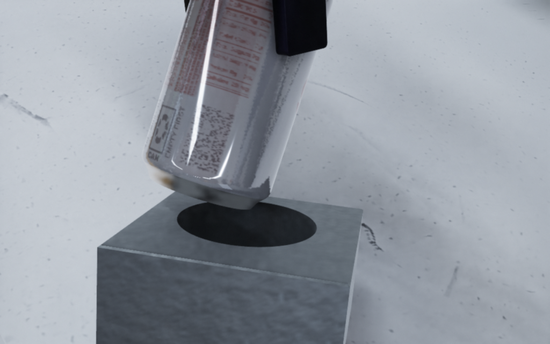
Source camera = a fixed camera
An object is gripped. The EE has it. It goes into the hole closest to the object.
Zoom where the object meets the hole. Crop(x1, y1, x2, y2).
crop(40, 0, 380, 340)
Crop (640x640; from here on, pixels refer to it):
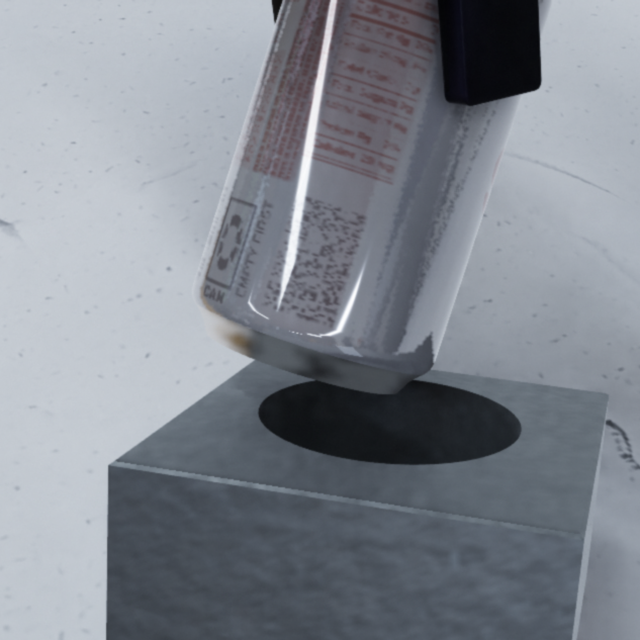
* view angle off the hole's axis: 71 degrees
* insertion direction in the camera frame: [-0.08, 0.97, 0.24]
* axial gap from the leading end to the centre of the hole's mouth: 7.5 mm
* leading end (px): (302, 363)
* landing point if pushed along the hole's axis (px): (301, 394)
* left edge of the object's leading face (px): (204, 332)
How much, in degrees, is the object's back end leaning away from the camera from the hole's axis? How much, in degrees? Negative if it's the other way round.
10
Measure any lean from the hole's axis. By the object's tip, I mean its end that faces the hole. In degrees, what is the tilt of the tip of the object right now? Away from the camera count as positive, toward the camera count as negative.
-10°
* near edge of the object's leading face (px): (302, 377)
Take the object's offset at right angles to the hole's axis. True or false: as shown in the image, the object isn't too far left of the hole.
False
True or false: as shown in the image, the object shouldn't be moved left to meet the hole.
True
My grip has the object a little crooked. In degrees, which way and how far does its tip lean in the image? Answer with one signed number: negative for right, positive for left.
14°
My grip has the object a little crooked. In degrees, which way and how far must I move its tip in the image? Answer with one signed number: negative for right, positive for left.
-14°
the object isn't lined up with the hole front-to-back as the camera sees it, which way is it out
back, away from the camera
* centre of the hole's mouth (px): (390, 415)
